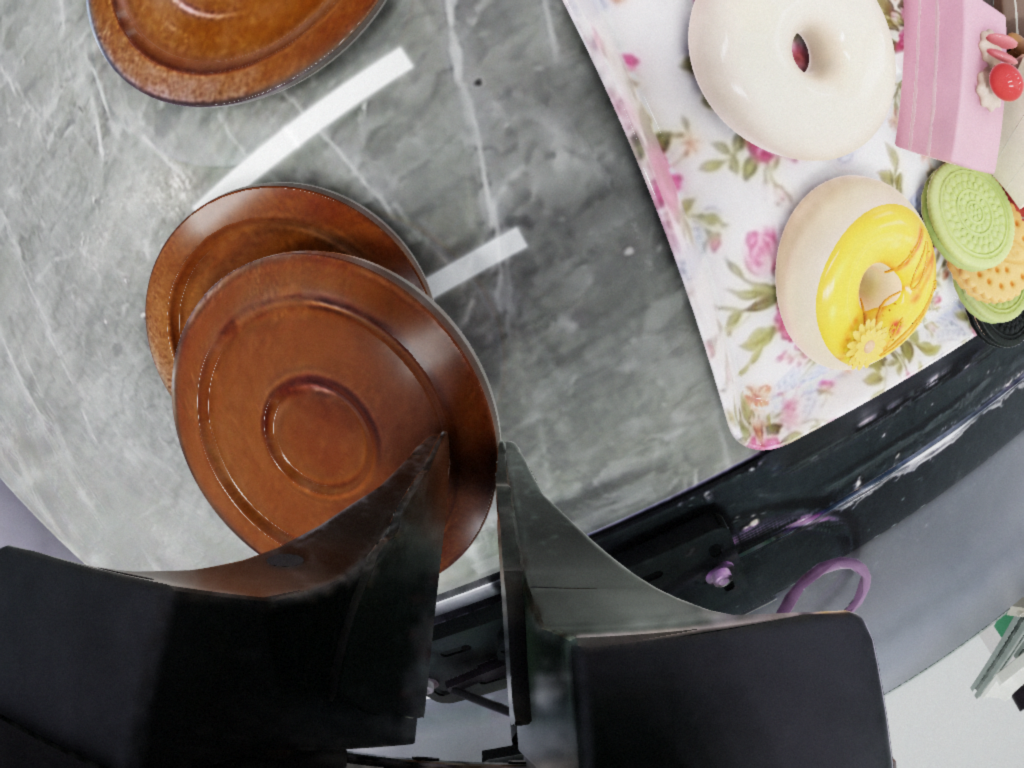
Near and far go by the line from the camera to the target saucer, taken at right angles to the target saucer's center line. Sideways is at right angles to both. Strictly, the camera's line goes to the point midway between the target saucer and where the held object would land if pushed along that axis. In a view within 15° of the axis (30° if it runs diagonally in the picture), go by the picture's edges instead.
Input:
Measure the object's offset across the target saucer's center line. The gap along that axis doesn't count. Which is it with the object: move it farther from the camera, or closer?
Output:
Move it closer to the camera, 3.3 mm.
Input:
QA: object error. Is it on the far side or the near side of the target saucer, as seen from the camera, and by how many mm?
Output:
Far side, 3.3 mm
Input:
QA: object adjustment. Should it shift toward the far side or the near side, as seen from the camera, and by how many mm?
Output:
Near side, 3.3 mm
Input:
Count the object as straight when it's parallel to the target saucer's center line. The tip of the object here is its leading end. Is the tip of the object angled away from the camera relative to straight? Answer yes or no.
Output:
yes
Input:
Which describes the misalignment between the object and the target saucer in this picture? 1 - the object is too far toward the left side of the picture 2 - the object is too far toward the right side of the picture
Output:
2
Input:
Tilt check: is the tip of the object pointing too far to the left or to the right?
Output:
right
